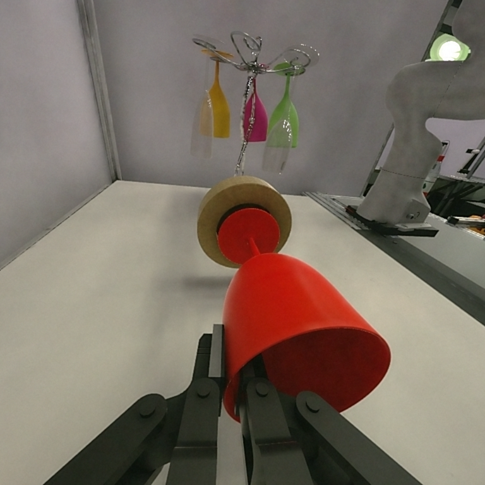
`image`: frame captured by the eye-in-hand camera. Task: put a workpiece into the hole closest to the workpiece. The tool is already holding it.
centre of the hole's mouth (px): (246, 231)
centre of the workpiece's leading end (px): (249, 238)
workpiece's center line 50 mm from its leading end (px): (257, 259)
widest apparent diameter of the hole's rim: 60 px
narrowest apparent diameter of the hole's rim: 51 px
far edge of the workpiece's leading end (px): (258, 261)
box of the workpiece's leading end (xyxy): [218, 208, 279, 264]
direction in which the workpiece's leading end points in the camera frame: [-0.15, -0.45, 0.88]
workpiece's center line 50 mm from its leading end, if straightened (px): (259, 263)
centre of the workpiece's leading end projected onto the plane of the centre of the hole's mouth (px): (246, 231)
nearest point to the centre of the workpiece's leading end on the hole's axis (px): (248, 237)
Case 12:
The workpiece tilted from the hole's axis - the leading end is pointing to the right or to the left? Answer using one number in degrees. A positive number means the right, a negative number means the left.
0
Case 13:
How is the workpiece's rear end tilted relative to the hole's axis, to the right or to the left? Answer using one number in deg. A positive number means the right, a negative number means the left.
0
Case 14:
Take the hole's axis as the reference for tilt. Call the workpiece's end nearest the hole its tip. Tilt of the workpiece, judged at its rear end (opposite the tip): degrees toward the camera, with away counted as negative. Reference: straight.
5°
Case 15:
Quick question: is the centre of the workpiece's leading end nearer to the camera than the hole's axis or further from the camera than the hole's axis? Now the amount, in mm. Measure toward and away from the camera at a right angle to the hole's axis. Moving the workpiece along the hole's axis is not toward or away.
further, 0.3 mm
